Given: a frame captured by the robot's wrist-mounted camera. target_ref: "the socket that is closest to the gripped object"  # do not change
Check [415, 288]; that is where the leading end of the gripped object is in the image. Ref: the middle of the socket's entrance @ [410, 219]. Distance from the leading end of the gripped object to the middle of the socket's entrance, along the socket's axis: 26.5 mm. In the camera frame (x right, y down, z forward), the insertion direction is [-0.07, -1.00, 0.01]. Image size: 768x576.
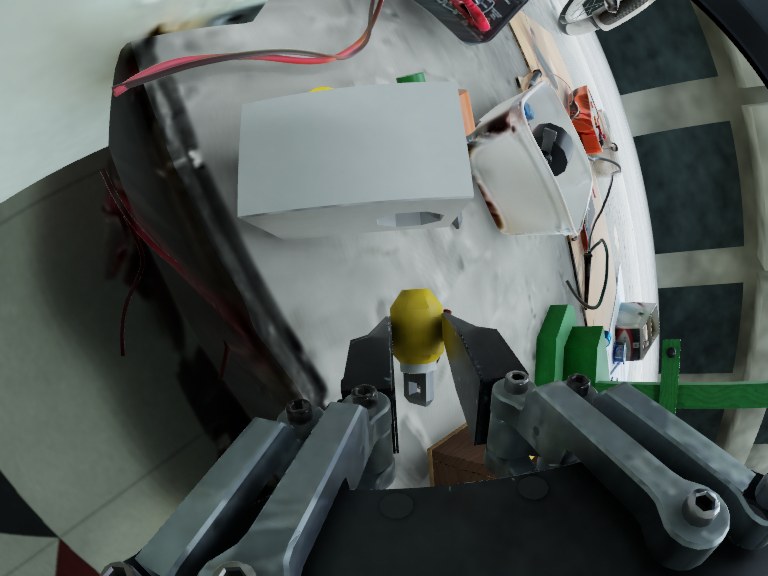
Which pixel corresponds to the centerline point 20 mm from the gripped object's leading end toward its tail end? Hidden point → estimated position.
[417, 340]
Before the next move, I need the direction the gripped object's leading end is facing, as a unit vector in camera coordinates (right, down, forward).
[-0.04, -1.00, -0.01]
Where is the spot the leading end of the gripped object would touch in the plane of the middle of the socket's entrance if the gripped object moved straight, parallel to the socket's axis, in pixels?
[409, 220]
